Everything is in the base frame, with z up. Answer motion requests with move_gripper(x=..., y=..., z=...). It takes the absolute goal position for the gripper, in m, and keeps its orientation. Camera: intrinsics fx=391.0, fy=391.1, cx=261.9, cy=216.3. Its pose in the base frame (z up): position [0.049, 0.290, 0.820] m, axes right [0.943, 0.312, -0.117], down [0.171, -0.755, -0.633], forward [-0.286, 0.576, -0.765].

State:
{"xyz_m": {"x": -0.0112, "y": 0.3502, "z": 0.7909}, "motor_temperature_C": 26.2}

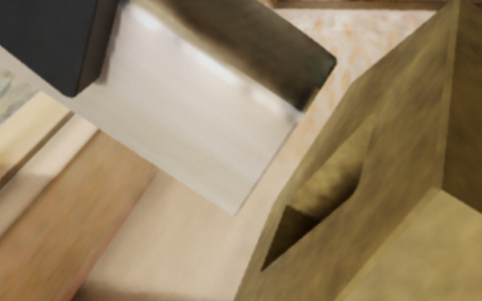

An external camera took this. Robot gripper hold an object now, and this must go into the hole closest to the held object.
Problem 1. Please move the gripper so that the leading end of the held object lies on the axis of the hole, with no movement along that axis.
move_gripper(x=-0.0132, y=0.3451, z=0.7876)
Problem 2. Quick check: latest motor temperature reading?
26.2 C
